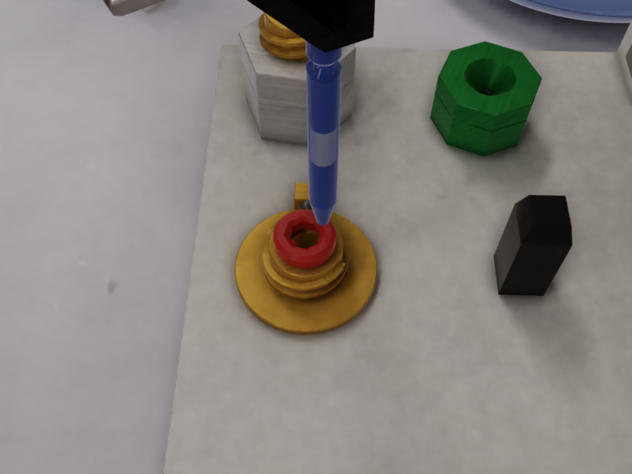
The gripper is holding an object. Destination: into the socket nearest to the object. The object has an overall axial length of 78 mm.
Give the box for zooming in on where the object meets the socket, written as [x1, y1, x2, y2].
[260, 150, 380, 270]
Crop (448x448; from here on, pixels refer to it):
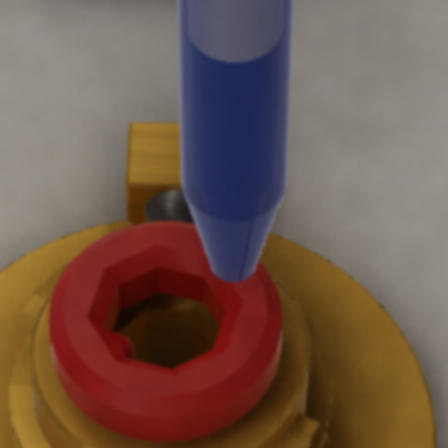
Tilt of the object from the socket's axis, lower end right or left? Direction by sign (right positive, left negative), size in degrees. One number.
0
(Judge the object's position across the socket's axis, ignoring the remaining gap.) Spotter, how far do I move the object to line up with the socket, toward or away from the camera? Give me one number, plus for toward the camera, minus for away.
+1.5 mm
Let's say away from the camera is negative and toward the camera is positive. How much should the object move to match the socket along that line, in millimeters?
+1.5 mm
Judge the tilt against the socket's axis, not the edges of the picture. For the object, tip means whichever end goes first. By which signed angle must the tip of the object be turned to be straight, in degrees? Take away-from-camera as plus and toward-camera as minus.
+2°
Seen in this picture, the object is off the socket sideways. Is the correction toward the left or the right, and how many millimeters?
Toward the left, 5.2 mm
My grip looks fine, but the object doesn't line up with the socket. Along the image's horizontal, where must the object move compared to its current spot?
To the left of it.
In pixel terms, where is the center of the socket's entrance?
[165, 309]
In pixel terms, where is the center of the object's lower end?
[233, 265]
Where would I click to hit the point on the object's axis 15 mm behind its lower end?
[234, 143]
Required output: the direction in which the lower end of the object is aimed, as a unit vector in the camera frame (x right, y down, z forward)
[0.00, 0.56, 0.83]
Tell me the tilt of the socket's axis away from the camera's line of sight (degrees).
33
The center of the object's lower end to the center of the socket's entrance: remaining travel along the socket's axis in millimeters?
3.8 mm
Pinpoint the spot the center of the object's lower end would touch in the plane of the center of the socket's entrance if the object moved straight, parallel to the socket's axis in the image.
[233, 292]
